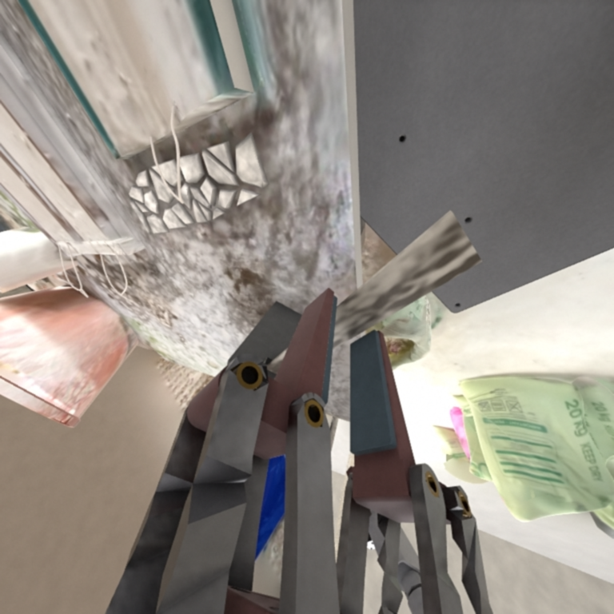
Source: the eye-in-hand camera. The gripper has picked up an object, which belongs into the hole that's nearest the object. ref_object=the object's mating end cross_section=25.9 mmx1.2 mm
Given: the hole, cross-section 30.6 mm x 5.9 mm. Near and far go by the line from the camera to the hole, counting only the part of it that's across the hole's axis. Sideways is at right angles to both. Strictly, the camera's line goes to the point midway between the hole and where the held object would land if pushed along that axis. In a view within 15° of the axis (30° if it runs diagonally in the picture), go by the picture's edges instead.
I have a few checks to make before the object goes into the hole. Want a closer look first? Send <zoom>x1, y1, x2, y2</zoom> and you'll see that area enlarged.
<zoom>200, 280, 370, 450</zoom>
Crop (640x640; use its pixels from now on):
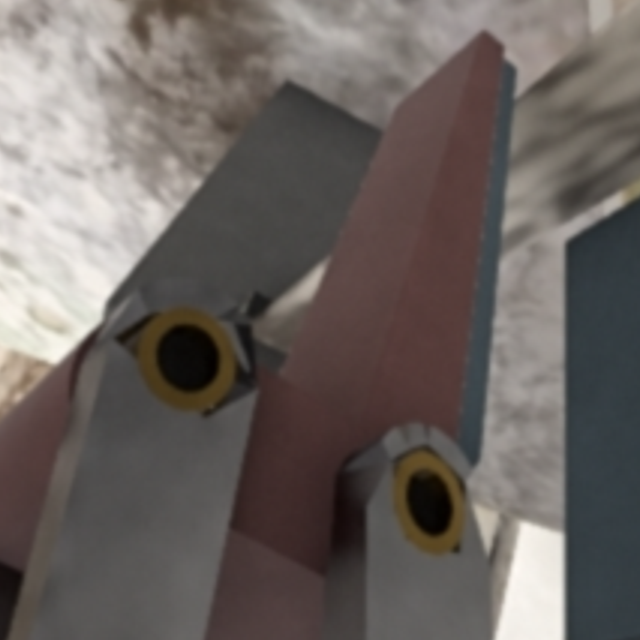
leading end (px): (284, 350)
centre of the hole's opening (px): (308, 335)
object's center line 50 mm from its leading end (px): (445, 238)
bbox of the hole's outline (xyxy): [240, 289, 376, 381]
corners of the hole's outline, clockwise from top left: (253, 289), (376, 358), (365, 381), (240, 311)
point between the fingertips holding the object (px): (542, 165)
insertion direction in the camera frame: [-0.32, 0.64, 0.69]
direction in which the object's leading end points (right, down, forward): [-0.63, 0.56, 0.53]
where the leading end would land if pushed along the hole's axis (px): (282, 355)

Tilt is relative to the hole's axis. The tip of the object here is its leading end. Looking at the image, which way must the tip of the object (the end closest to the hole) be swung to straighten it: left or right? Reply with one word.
right

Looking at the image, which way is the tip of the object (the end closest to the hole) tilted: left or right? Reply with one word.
left

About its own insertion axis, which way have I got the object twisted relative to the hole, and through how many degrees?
Counterclockwise, through 28 degrees.

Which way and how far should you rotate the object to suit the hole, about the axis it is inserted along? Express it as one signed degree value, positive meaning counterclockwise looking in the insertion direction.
-28°

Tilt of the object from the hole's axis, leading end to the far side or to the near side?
near side

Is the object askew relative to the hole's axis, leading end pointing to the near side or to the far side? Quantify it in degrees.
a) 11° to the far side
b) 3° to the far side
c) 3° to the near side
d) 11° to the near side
d

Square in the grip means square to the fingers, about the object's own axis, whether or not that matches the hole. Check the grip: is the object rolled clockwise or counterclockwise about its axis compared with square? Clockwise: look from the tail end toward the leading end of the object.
counterclockwise

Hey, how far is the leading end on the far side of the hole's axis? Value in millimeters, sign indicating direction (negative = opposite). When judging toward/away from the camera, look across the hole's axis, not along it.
-6.8

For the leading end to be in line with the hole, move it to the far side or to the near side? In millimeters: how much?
far side, 6.8 mm
